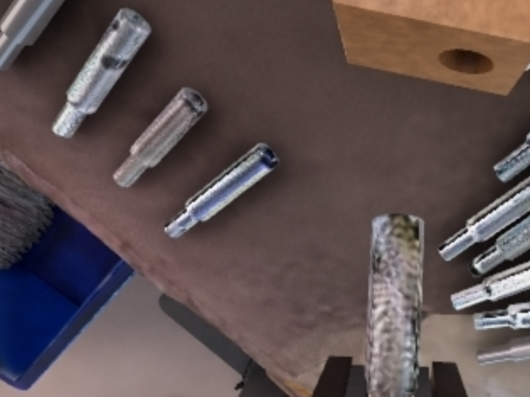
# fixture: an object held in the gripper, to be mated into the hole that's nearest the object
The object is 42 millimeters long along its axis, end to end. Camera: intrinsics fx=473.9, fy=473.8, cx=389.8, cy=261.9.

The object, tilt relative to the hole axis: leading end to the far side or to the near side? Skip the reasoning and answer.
Far side
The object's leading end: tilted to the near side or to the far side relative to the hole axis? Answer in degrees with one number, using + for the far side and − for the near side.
+10
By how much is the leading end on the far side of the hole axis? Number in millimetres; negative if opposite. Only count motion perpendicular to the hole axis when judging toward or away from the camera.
-1.7
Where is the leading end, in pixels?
(398, 219)
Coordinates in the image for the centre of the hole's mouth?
(465, 62)
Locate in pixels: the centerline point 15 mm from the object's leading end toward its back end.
(394, 307)
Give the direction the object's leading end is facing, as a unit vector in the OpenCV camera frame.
[0.04, -0.99, 0.14]
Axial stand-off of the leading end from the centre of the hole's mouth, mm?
29.0 mm
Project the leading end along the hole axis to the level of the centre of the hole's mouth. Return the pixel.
(433, 51)
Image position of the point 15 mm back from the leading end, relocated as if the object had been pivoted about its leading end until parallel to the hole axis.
(380, 305)
